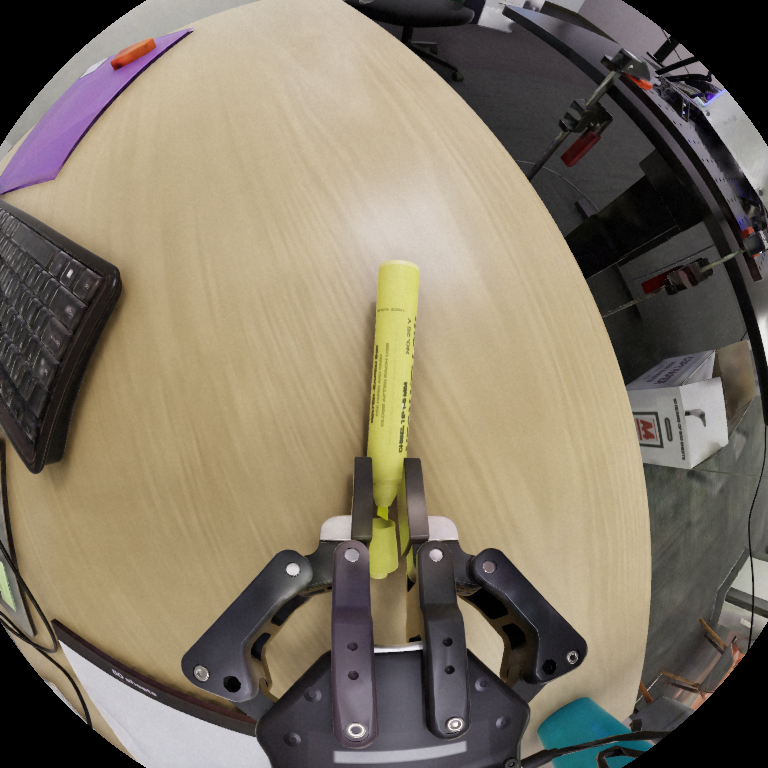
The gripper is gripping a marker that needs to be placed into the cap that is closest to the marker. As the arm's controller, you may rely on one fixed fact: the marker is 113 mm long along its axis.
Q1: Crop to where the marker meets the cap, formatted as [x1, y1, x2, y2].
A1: [340, 440, 440, 540]
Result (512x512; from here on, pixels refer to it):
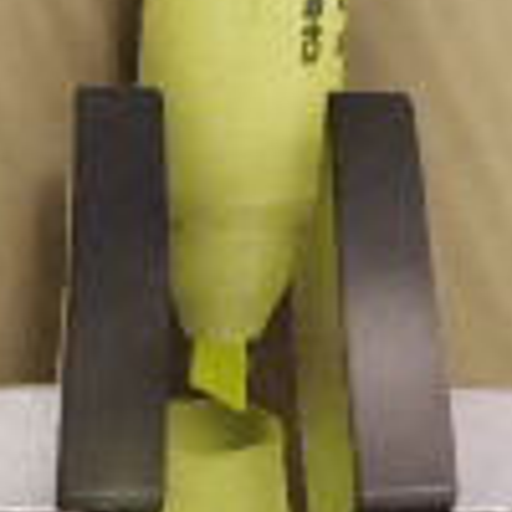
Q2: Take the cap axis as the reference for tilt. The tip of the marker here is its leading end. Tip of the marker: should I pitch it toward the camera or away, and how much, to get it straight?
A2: Toward, 6°
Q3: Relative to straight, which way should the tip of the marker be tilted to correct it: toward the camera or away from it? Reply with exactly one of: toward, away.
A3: toward
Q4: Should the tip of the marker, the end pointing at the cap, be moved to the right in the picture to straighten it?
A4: Yes
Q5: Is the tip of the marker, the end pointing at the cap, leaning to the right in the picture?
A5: No
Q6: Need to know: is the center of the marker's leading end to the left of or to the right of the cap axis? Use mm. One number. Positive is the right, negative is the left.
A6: 2.4
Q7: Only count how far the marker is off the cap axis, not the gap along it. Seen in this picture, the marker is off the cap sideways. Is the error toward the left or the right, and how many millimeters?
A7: Toward the right, 2.4 mm
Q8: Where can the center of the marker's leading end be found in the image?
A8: (226, 405)
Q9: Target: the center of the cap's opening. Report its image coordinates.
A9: (199, 426)
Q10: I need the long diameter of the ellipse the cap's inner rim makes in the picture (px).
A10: 146
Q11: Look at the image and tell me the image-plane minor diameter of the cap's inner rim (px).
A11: 50
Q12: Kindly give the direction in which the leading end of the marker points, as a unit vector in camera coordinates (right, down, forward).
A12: [-0.07, 1.00, 0.02]
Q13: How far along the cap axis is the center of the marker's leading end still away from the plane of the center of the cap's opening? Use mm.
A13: 2.2 mm
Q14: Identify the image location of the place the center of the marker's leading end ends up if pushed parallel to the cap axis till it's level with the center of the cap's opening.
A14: (226, 428)
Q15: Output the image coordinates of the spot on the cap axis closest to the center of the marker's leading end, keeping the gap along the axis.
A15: (199, 404)
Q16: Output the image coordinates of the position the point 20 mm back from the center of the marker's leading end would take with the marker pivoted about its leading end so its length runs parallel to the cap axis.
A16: (229, 190)
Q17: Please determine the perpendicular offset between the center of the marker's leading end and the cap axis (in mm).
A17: 2.4
